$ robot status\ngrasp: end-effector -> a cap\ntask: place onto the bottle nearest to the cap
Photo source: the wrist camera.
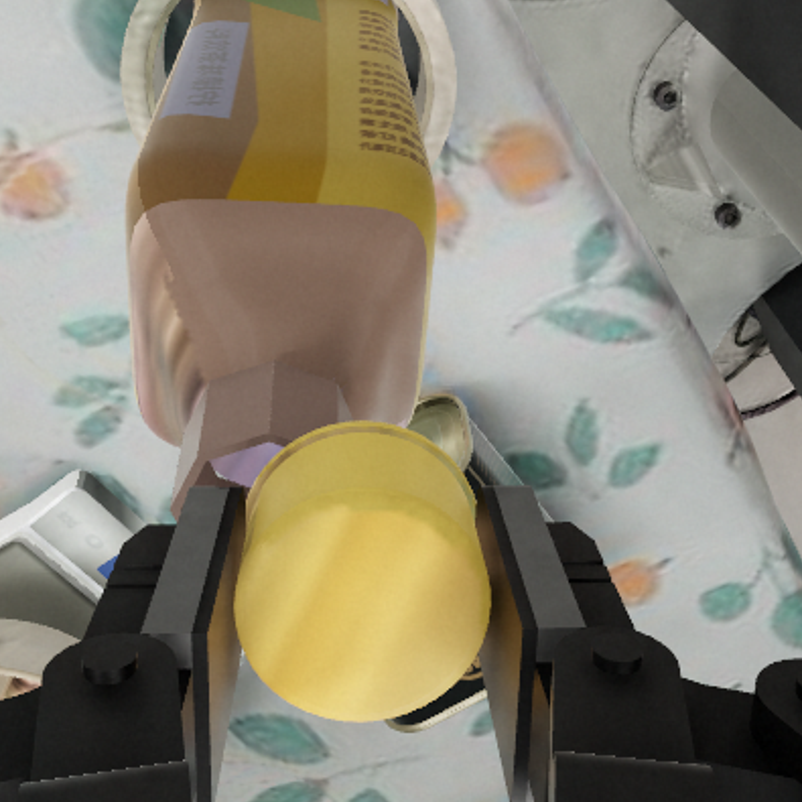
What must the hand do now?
Swing the cap's rear end 15° away from the camera, pivoting on its leading end. Shift the cap 12.9 mm left. Then slide it straight on.
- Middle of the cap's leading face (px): (361, 532)
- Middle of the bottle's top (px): (267, 511)
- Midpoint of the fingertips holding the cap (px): (361, 573)
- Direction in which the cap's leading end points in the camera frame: [-0.08, -0.24, 0.97]
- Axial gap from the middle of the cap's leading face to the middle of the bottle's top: 5.6 mm
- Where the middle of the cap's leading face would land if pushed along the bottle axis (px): (359, 505)
